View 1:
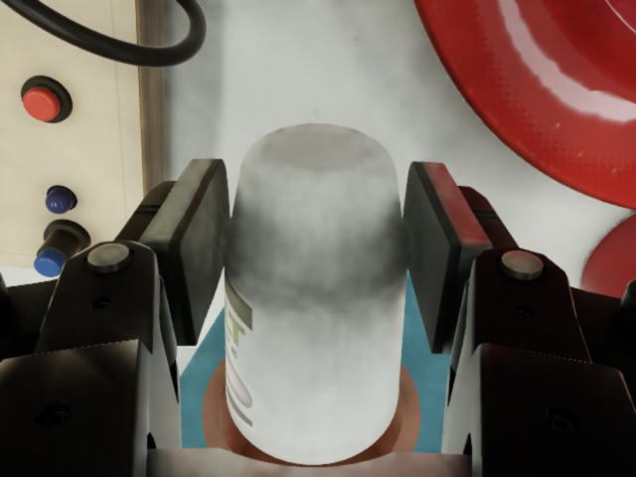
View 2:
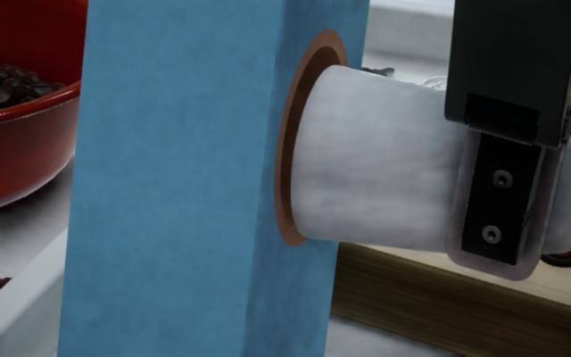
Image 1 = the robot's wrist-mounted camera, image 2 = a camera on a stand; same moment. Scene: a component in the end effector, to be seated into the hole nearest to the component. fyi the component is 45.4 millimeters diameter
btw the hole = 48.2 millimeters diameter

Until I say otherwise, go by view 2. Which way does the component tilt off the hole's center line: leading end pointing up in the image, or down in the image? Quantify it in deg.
0°
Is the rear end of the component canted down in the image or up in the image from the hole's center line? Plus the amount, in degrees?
0°
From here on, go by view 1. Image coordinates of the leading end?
(312, 384)
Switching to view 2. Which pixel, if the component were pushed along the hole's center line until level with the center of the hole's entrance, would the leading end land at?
(313, 149)
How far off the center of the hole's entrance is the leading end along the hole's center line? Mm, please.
2 mm
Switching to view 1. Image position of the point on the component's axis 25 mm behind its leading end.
(314, 318)
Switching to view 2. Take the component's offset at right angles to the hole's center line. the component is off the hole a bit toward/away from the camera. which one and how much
away, 1 mm
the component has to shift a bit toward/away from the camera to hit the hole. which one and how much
toward, 1 mm
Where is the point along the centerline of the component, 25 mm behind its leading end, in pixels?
(413, 167)
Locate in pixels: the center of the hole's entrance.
(313, 138)
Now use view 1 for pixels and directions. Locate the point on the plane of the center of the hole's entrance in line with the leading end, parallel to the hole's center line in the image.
(312, 389)
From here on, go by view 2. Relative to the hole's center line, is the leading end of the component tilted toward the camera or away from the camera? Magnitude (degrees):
1° away
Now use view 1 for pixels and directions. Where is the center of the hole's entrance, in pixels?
(311, 399)
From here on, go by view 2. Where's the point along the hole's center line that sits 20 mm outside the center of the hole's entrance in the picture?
(387, 151)
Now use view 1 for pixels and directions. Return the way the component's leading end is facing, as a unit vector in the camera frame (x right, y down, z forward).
[-0.02, 0.80, 0.60]
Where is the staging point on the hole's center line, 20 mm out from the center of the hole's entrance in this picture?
(312, 348)
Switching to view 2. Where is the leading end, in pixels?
(320, 151)
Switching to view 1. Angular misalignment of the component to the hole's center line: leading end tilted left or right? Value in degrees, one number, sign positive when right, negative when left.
0
